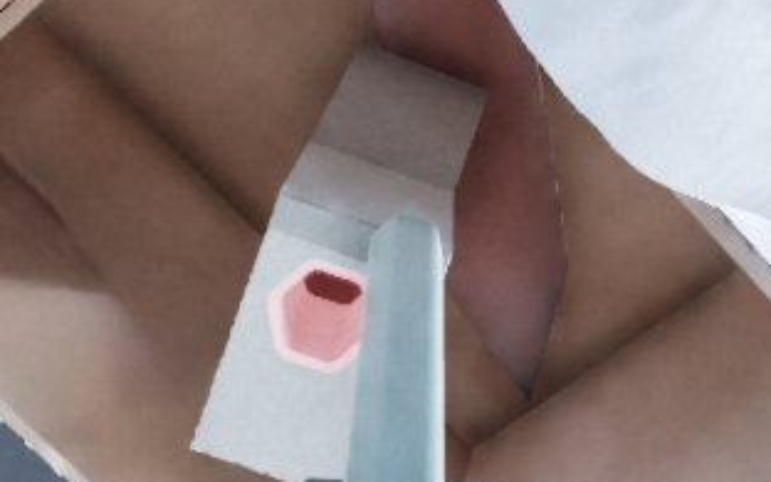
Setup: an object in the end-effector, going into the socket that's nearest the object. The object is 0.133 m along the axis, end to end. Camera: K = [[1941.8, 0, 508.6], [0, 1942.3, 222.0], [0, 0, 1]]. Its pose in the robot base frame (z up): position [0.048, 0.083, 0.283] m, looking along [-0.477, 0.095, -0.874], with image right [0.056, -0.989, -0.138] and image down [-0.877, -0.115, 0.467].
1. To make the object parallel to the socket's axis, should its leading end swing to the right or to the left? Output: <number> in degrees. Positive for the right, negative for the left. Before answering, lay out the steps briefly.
Leading end at (406, 247)
50 mm back along its center line: (398, 420)
If it were straight, that would be at (393, 345)
The difference has a component of 4.1 px to the right
At about 10.88 px/mm, that's 4.1 / 10.88 = 0.4 mm
Its back end leans asin(0.4 / 50) = 0° that way
So: 0

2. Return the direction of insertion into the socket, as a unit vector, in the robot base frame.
[-0.33, 0.14, -0.94]

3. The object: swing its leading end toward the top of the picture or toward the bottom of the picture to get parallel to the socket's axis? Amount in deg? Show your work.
Leading end at (406, 247)
50 mm back along its center line: (398, 420)
If it were straight, that would be at (393, 345)
The difference has a component of 76.0 px toward the bottom of the picture
At about 10.57 px/mm, that's 76.0 / 10.57 = 7.2 mm
Its back end leans asin(7.2 / 50) = 8° that way, so its leading end points toward the top of the picture
So: 8° down

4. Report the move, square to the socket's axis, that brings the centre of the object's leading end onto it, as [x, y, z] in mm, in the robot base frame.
[-8.6, 9.1, 4.3]

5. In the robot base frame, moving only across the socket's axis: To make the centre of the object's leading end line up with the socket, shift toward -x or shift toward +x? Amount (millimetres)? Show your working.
Move to the right ≈ -10.0 mm, along [0.05, -0.99, -0.16]
Move toward the bottom of the picture ≈ 8.6 mm, along [-0.94, -0.10, 0.31]
x: -10.0 × 0.05 + 8.6 × -0.94 = -8.6 mm
So: 8.6 mm -x

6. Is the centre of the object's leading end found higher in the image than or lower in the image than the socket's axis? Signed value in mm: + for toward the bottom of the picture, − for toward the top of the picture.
-8.6

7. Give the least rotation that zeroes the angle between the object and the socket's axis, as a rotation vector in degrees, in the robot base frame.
[-1, 8, 1]

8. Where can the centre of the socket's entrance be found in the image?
(323, 316)

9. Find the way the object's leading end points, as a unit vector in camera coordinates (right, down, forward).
[-0.03, -0.31, 0.95]

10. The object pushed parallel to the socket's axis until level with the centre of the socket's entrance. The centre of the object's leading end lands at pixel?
(407, 244)

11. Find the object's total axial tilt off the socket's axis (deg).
8
